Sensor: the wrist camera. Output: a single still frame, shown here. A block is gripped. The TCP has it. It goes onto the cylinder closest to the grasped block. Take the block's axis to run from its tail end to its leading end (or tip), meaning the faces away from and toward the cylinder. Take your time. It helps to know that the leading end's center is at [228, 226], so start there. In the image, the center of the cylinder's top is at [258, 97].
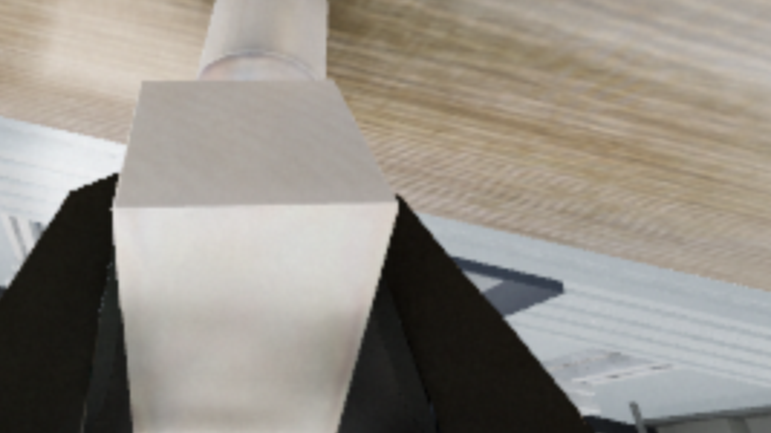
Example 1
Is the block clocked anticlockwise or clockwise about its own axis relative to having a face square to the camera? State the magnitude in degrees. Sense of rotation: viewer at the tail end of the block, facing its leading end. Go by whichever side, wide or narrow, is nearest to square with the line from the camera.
Clockwise, 6°
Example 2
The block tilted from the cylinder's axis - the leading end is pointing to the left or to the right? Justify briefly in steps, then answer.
Leading end at [228, 226]
20 mm back along its center line: [235, 325]
If it were straight, that would be at [210, 345]
The difference has a component of 22.3 px to the right
At about 6.59 px/mm, that's 22.3 / 6.59 = 3.4 mm
Its tail end leans asin(3.4 / 20) = 10° that way, so its leading end points to the left
Final answer: Left
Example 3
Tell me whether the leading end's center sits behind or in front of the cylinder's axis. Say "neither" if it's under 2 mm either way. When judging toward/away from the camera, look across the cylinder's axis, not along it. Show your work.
Leading end at [228, 226], cylinder at [258, 97]
Gap along the axis ≈ 30.8 mm
Pushed straight on, it lands at [249, 95]
Its miss has a component of 1.0 px toward the viewer
Scale that way ≈ 2.81 px/mm
Offset = 1.0 / 2.81 = 0.4 mm
Final answer: neither
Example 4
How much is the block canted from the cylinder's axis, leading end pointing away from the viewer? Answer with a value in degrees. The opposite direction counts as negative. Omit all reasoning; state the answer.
22
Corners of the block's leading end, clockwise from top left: [140, 74], [334, 77], [291, 333], [151, 335]
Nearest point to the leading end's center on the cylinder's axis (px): [239, 228]
